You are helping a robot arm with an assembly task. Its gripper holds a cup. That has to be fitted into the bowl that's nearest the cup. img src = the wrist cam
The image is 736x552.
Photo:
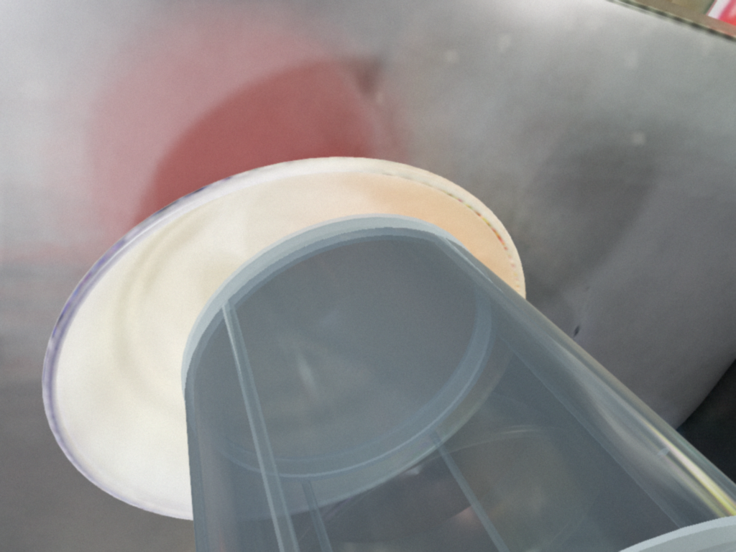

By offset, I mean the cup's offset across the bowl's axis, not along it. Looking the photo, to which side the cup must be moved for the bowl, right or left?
Left
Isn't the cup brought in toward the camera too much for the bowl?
Yes
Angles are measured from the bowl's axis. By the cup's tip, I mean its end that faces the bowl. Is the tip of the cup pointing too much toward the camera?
No
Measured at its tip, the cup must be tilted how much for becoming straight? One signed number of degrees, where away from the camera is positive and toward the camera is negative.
-2°
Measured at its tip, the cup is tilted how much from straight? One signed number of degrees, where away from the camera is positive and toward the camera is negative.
+2°
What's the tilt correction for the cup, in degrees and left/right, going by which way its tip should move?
3° right
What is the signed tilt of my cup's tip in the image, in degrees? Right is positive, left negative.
-3°
